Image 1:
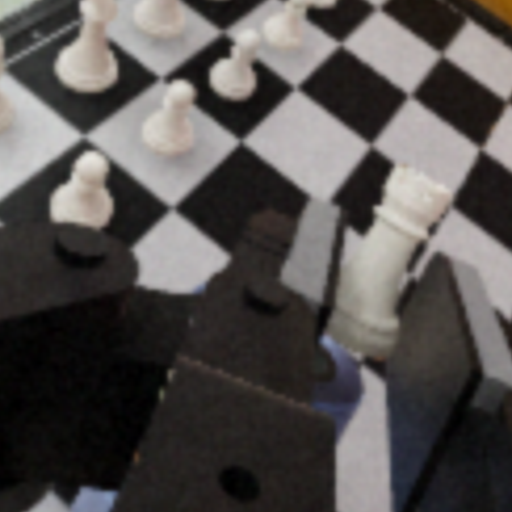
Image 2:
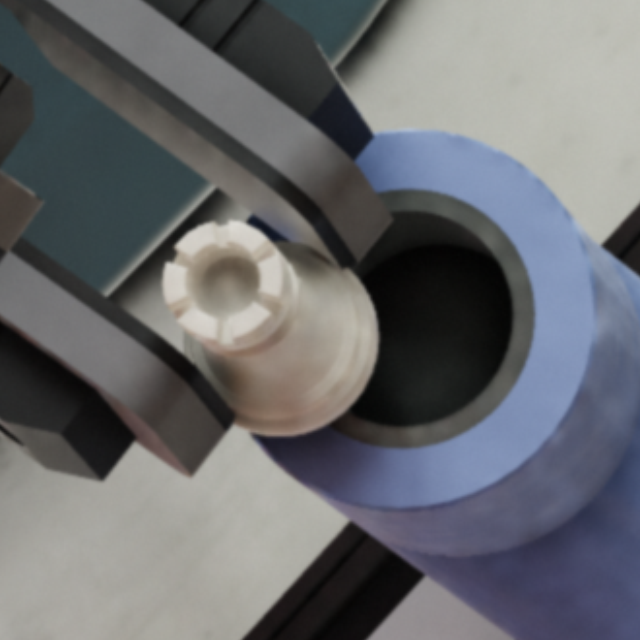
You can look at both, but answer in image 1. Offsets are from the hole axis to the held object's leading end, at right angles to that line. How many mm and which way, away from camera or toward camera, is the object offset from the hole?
4.0 mm toward the camera.
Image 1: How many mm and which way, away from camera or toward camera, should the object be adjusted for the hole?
4.0 mm away from the camera.
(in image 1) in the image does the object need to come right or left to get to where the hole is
left
